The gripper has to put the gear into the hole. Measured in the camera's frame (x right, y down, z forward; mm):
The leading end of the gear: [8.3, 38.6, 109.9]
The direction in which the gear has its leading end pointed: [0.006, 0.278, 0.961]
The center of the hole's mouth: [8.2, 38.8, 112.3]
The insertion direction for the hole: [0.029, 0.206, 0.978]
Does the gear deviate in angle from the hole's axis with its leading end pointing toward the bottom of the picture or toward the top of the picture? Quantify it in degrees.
4° down
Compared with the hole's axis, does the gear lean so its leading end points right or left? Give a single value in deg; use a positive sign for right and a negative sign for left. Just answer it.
-1
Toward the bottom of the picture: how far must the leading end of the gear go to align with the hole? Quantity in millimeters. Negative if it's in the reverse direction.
-0.3
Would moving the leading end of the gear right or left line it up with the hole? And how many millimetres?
0.1 mm left
